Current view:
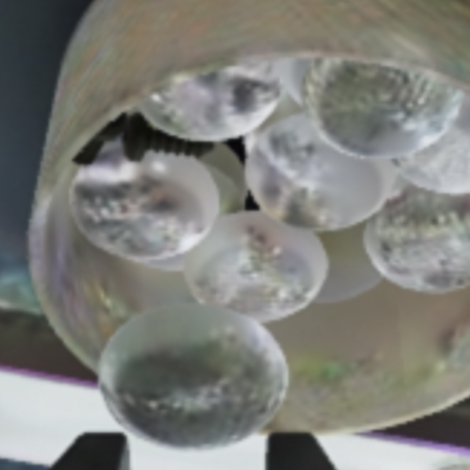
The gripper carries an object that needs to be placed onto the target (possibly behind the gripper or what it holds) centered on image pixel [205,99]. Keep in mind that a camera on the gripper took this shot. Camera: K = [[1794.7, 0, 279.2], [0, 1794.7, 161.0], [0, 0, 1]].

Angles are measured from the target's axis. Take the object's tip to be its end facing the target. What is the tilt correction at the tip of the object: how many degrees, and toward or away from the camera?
5° toward the camera

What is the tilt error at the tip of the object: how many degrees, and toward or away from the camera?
5° away from the camera

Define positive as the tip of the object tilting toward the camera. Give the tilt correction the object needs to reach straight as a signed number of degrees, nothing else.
5
